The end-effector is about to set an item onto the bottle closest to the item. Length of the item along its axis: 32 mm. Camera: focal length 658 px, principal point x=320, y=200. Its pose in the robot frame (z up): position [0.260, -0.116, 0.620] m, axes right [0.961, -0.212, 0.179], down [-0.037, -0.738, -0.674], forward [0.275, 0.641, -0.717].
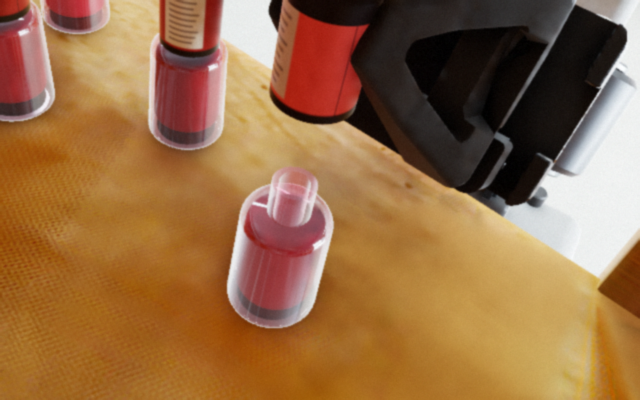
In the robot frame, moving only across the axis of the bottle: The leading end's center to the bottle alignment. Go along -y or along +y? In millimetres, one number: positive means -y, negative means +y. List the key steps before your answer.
Move right ≈ 0.3 mm, along [0.94, -0.34, 0.00]
Move farther from the camera ≈ -0.5 mm, along [0.34, 0.94, 0.00]
y: 0.3 × -0.34 + -0.5 × 0.94 = -0.6 mm
Final answer: 0.6
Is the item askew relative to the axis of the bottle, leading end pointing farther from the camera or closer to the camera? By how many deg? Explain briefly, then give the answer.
If it were straight, the item would be seen about 53° from end-on
It's seen about 55° from end-on
Its upper end leans 55 - 53 = 2° farther from the camera, so its leading end points closer to the camera
Final answer: 2° closer
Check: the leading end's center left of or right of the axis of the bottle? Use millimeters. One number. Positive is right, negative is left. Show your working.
Leading end at x=312, y=96, bottle at x=295, y=182
Gap along the axis ≈ 30.1 mm
Pushed straight on, it lands at x=294, y=181
Its miss has a component of 1.1 px left
Scale that way ≈ 3.6 px/mm
Offset = 1.1 / 3.6 = 0.3 mm
Final answer: -0.3
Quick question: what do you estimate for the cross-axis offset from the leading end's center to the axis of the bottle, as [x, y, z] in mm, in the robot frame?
[0.1, -0.5, 0.0]
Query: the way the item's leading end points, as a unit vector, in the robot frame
[-0.01, -0.03, -1.00]
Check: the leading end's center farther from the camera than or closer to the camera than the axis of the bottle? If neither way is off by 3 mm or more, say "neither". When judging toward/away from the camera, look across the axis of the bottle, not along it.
neither
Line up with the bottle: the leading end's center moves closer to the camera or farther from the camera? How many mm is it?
0.5 mm closer
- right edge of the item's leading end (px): x=355, y=106
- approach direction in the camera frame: [-0.18, 0.67, 0.72]
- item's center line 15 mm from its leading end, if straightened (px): x=324, y=44
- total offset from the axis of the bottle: 0.6 mm
